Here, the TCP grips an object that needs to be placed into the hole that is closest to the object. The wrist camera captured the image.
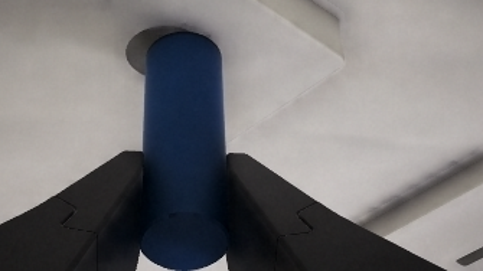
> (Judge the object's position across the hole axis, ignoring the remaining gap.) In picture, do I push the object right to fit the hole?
No
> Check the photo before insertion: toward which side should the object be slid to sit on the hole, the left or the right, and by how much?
The left, 3.7 mm
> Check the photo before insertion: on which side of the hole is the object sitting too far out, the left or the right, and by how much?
The right, 3.7 mm
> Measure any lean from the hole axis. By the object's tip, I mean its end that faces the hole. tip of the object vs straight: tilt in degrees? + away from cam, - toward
+7°
